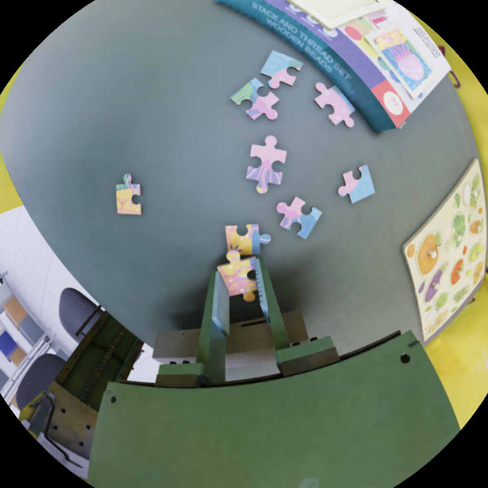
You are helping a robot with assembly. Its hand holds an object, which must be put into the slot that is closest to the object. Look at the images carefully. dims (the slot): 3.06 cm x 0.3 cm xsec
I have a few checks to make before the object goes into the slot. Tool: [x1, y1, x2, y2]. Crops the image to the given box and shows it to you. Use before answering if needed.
[180, 260, 290, 370]
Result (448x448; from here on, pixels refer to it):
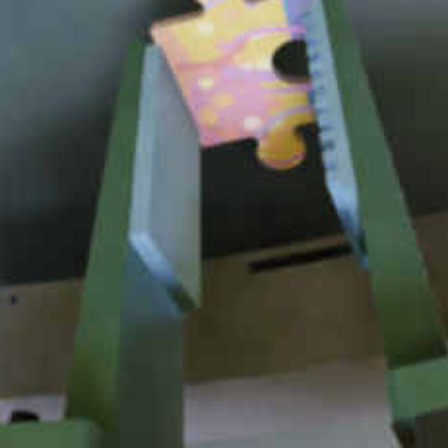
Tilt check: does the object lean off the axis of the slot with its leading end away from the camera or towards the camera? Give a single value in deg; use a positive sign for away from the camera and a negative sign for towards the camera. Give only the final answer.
-12.8
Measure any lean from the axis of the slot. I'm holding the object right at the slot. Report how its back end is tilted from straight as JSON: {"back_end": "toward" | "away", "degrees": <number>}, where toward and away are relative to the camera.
{"back_end": "away", "degrees": 12.8}
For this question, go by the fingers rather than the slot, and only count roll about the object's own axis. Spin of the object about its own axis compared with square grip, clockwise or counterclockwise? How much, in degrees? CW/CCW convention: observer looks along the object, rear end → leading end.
Clockwise, 1.1°
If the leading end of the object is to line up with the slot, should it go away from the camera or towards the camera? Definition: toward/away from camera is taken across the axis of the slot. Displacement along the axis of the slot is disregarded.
Towards
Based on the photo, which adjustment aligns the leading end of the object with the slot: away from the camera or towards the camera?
Towards
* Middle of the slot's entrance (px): (313, 256)
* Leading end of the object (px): (287, 164)
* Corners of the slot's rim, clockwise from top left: (247, 262), (379, 236), (381, 247), (248, 274)
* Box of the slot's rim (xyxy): [247, 236, 381, 274]
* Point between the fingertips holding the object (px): (249, 64)
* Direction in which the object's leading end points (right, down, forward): [0.29, 0.86, 0.43]
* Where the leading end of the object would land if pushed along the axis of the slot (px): (311, 217)
